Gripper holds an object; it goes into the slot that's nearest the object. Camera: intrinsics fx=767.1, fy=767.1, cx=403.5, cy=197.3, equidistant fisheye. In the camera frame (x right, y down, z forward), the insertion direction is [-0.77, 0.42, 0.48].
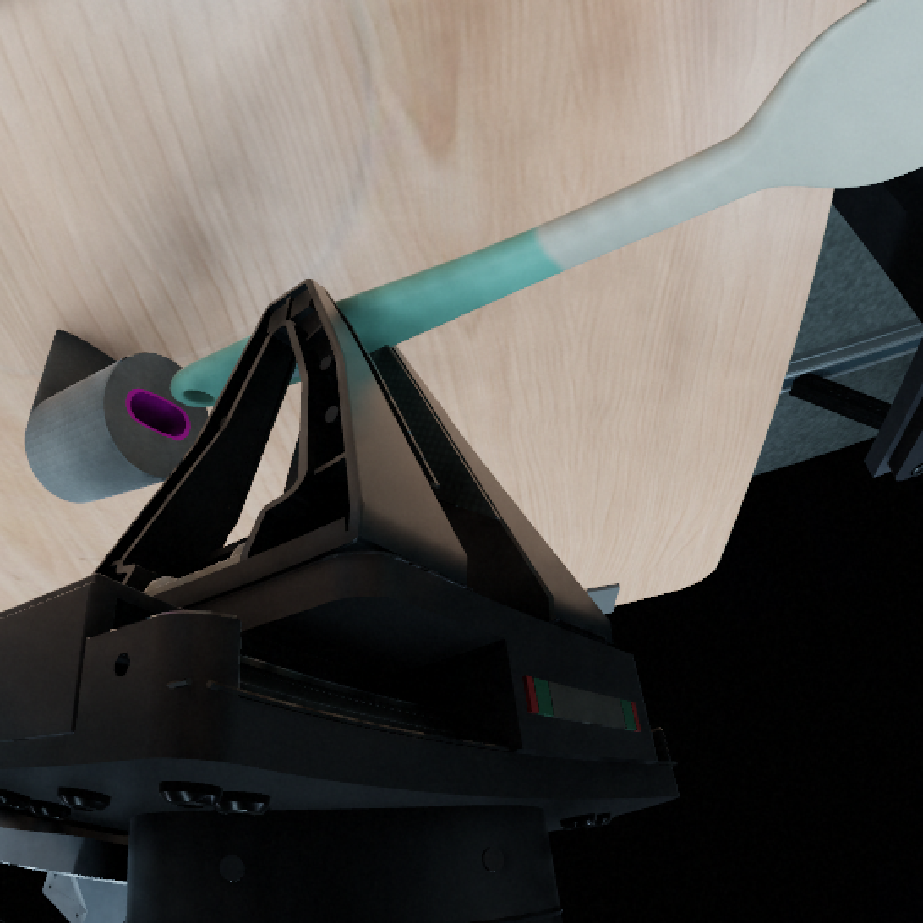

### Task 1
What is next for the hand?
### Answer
Shift the object 2.6 mm down in the image and 2.5 mm away from the camera. Then slide it straight in.
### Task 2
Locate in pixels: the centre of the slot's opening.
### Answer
(158, 414)
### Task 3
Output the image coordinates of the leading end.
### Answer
(180, 394)
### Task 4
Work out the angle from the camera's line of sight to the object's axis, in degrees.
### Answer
40.0°
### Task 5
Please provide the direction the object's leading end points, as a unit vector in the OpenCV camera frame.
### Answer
[-0.78, 0.39, 0.48]
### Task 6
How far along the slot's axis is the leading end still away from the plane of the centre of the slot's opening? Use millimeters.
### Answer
14.8 mm
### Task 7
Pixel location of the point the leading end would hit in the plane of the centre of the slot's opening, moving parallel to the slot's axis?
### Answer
(148, 408)
